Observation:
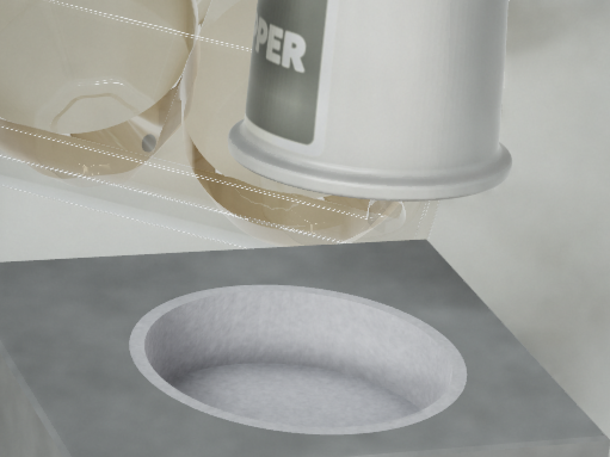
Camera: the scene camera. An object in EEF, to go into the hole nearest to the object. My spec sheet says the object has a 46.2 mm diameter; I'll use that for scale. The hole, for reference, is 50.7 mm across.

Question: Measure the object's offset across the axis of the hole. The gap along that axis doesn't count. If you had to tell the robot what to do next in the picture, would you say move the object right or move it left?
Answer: I'd say move it left.
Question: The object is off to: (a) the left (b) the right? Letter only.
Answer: b
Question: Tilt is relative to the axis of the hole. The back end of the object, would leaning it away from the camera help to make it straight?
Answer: No
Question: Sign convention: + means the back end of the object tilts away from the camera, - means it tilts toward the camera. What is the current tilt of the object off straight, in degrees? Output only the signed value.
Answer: +6
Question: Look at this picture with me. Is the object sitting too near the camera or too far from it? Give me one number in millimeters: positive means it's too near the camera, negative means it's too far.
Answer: -7.4 mm
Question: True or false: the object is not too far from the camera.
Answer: False
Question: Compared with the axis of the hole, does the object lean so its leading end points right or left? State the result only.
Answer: Right
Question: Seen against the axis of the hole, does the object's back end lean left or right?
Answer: Left
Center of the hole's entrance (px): (298, 356)
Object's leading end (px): (369, 161)
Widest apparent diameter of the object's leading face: 285 px
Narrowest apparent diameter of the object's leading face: 78 px
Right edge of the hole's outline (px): (452, 373)
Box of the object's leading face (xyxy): [227, 122, 510, 204]
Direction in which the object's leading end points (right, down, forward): [-0.09, 0.94, 0.33]
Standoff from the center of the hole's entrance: 0.0327 m
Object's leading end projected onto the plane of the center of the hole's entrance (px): (347, 342)
